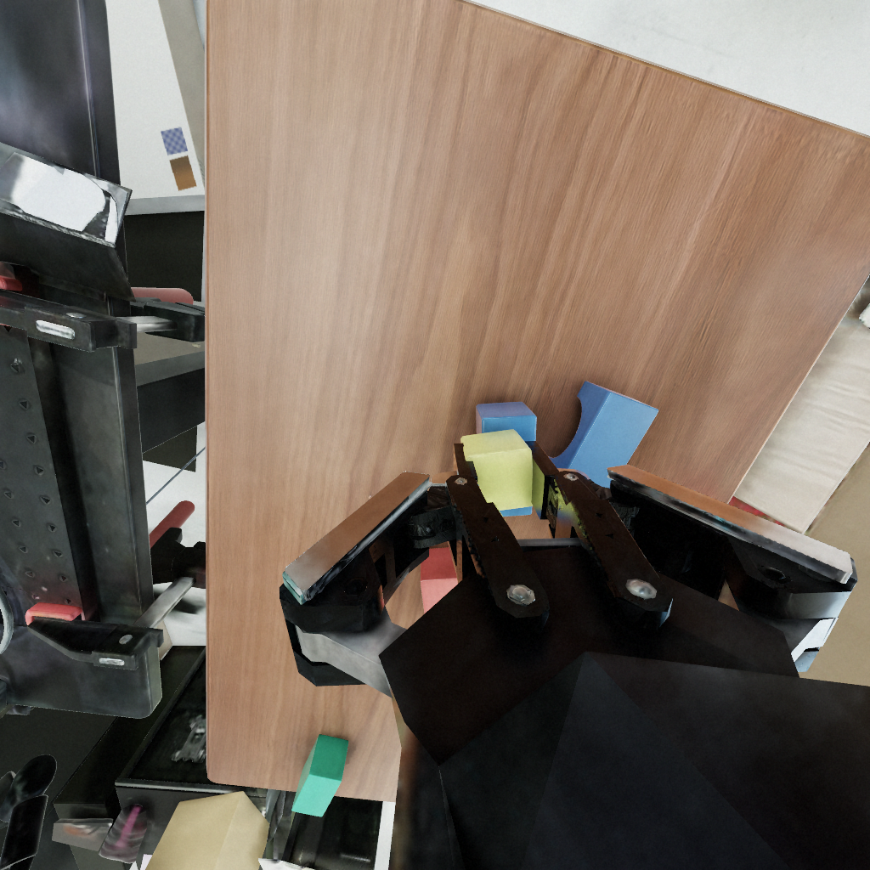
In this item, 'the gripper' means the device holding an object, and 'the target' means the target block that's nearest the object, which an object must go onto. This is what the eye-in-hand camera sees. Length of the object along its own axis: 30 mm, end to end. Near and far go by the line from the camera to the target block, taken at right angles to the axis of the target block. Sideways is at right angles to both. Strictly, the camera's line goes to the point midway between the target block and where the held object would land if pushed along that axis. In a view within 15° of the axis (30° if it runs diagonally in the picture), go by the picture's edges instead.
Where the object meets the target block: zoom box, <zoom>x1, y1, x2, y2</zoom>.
<zoom>380, 340, 600, 560</zoom>
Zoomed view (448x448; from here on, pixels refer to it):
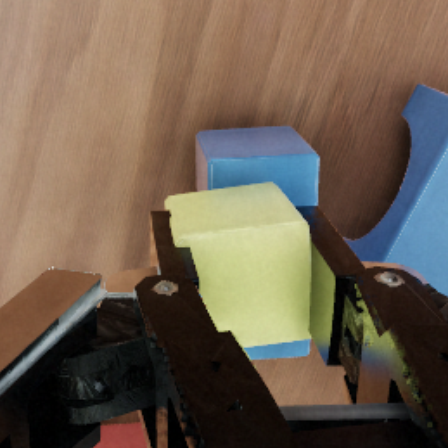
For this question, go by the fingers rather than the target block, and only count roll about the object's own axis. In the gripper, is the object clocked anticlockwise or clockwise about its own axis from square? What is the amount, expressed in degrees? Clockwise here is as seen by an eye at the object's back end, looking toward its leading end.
7° anticlockwise
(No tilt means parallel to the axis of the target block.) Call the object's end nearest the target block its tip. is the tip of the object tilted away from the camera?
yes
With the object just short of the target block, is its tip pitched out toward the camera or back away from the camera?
Back away from the camera
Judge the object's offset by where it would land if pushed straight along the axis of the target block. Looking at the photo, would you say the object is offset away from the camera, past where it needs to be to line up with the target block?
No
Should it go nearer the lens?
No
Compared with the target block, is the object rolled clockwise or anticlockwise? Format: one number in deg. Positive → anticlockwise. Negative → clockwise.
5
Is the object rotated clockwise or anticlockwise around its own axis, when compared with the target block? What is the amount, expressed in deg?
5° anticlockwise
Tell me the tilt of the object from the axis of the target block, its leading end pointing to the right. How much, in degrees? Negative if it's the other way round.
-1
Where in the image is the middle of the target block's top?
[262, 264]
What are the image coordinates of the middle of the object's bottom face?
[225, 239]
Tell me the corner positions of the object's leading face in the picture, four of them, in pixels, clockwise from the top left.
[163, 195], [277, 179], [285, 282], [176, 297]
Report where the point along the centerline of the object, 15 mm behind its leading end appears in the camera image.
[236, 262]
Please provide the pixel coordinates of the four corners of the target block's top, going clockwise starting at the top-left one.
[207, 159], [321, 153], [311, 358], [209, 364]
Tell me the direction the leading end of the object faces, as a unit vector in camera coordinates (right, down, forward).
[-0.01, -0.30, 0.95]
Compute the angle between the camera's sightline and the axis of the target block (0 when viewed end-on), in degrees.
29
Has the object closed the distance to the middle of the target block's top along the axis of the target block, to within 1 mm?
Yes
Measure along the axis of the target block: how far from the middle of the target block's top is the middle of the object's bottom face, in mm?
1.0 mm
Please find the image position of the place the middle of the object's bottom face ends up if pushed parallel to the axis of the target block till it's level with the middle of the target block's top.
[225, 238]
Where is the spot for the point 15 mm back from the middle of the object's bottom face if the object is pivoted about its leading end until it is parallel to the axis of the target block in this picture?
[236, 265]
